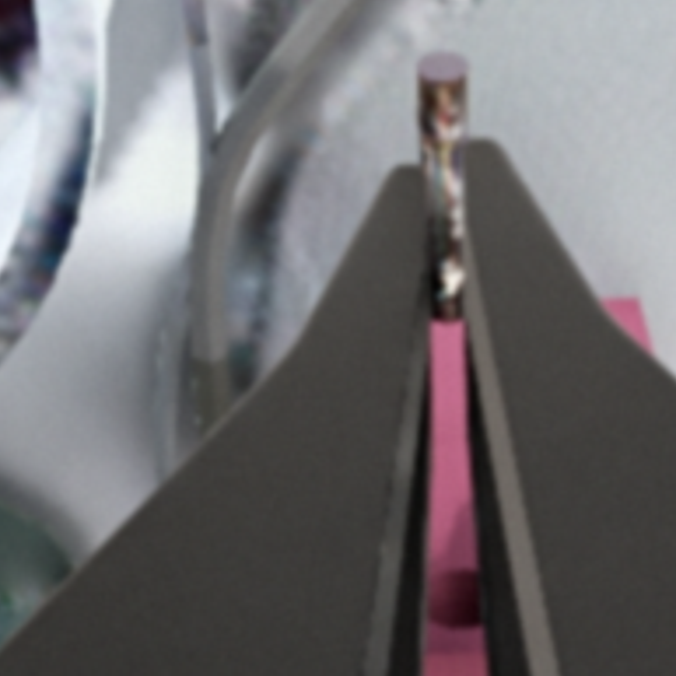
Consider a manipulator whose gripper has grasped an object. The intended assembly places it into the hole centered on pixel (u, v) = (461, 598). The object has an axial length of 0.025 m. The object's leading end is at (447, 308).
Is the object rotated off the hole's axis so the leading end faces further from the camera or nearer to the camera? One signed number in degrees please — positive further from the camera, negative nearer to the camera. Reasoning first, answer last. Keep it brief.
If it were straight, the object would be seen about 60° from end-on
It's seen about 51° from end-on
Its tail end leans 60 - 51 = 9° nearer to the camera, so its leading end points further from the camera
So: 9

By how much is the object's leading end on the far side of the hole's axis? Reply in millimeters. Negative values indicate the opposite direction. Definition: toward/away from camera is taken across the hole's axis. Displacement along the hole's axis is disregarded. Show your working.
Leading end at (447, 308), hole at (461, 598)
Gap along the axis ≈ 28.6 mm
Pushed straight in, it lands at (458, 546)
Its miss has a component of 52.0 px further from the camera
Scale that way ≈ 6.49 px/mm
Offset = 52.0 / 6.49 = 8.0 mm
So: 8.0
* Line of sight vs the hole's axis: 47°
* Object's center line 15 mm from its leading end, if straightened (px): (441, 157)
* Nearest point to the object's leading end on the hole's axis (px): (449, 354)
